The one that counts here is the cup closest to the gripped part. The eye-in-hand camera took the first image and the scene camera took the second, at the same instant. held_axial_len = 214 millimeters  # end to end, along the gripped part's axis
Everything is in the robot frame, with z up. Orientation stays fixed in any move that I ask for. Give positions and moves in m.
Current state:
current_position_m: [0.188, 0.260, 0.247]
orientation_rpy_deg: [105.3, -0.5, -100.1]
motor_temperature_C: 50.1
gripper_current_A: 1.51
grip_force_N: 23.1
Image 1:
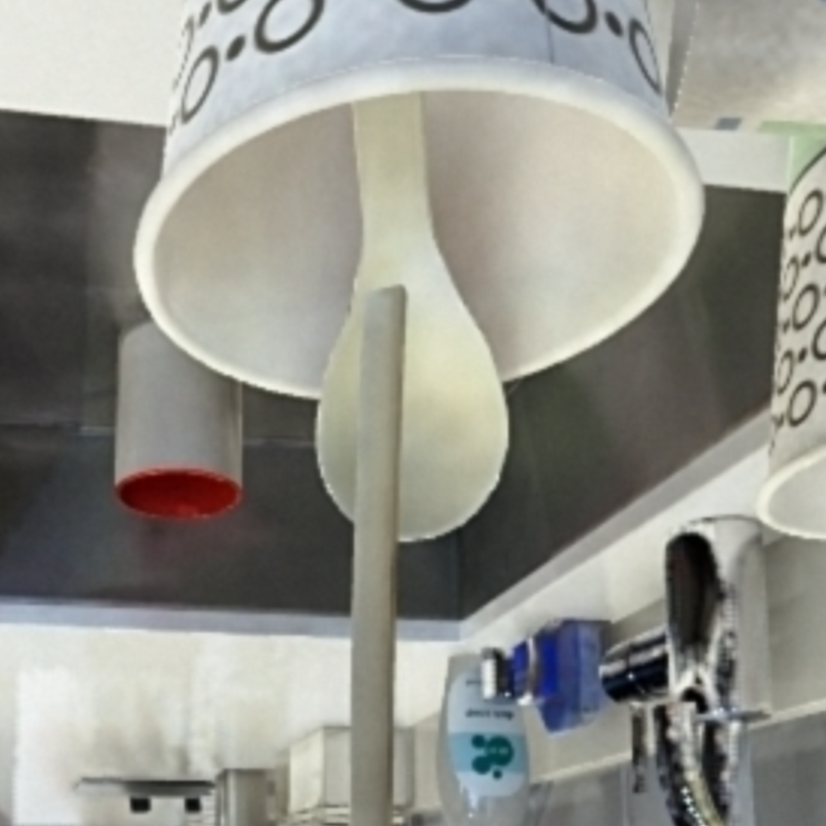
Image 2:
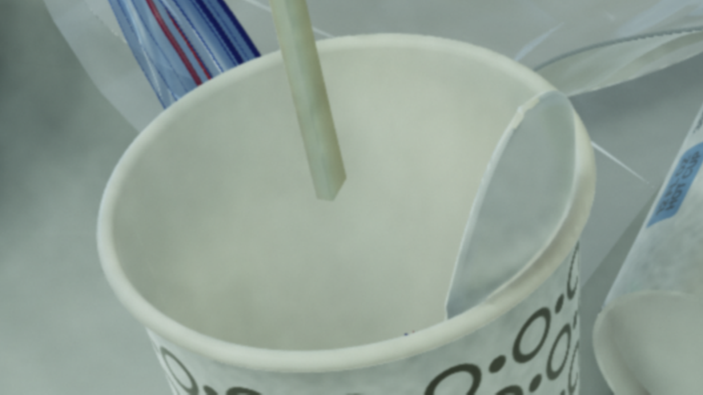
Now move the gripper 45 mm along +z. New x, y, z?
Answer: [0.188, 0.260, 0.292]
